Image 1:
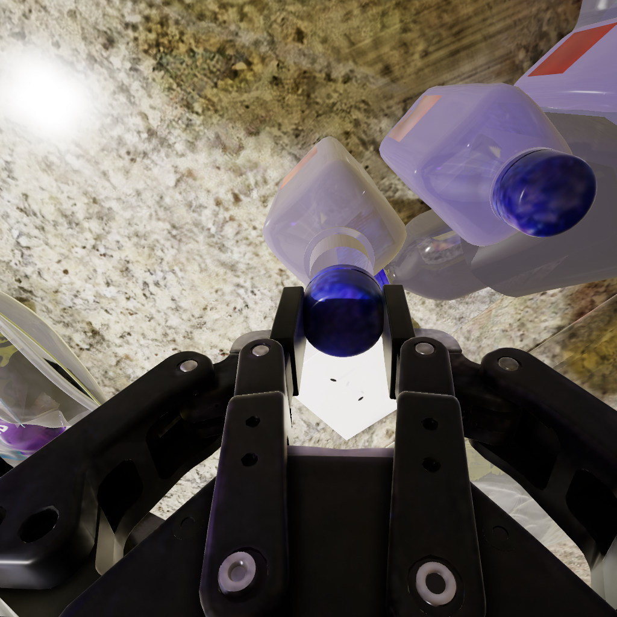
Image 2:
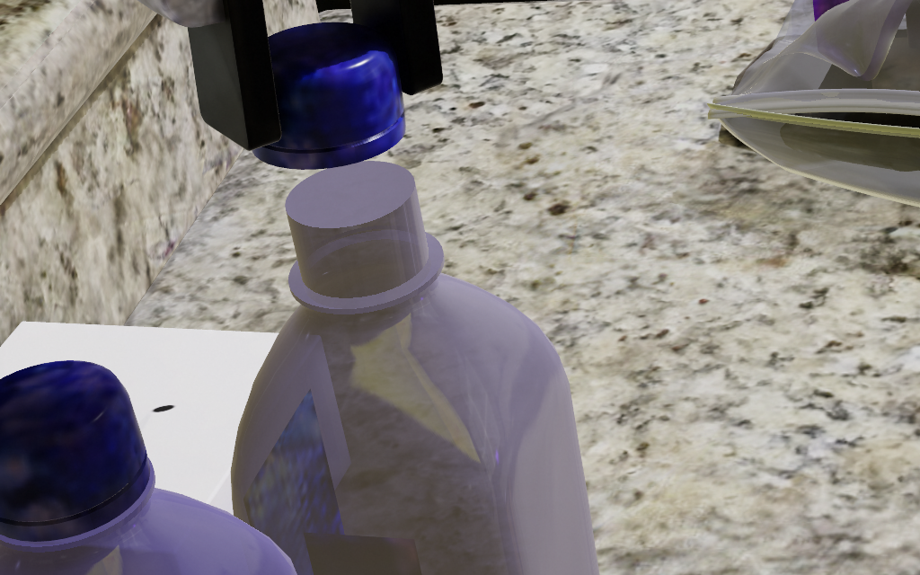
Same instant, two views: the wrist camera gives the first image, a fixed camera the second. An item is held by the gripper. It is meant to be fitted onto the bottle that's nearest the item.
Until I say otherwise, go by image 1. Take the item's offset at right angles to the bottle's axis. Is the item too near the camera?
No
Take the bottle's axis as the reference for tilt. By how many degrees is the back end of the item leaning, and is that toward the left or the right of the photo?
5°, toward the left.
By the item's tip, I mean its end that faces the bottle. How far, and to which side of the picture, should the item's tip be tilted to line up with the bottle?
5° to the left
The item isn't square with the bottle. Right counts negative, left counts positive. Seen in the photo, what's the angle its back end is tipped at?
5°
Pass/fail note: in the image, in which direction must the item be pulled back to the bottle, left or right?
Right
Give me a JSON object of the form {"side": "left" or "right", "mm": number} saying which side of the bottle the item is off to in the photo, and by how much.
{"side": "left", "mm": 1.1}
